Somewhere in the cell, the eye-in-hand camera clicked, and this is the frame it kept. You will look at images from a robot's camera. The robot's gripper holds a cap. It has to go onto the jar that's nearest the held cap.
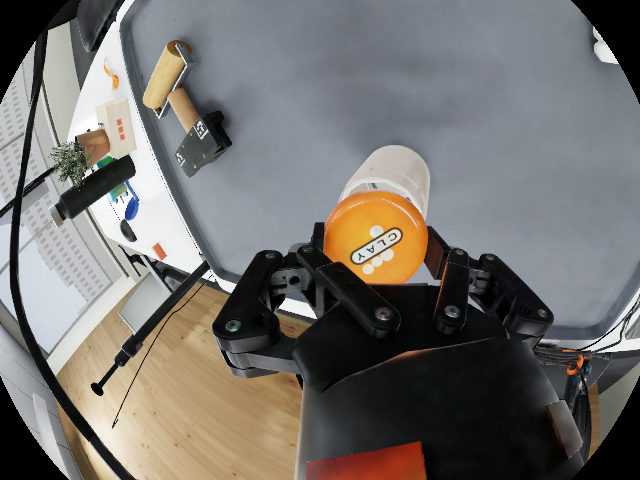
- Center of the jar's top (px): (378, 219)
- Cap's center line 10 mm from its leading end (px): (376, 245)
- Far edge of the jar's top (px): (366, 248)
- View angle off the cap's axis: 23 degrees
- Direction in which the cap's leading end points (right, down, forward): [0.04, -0.36, 0.93]
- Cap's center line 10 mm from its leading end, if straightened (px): (370, 248)
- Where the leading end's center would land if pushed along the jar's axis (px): (380, 225)
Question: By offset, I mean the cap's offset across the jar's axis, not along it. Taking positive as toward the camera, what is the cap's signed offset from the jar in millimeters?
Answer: -4.5 mm
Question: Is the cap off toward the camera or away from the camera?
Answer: away from the camera
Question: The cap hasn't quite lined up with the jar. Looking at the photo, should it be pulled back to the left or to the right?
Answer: It should be pulled back to the left.
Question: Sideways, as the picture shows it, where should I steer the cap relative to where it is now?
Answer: Further left
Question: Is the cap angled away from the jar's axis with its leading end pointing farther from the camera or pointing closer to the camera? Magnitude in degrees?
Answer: 24 degrees farther
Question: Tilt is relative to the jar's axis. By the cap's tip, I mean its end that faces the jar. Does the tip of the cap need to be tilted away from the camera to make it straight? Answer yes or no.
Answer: no
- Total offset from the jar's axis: 5.4 mm
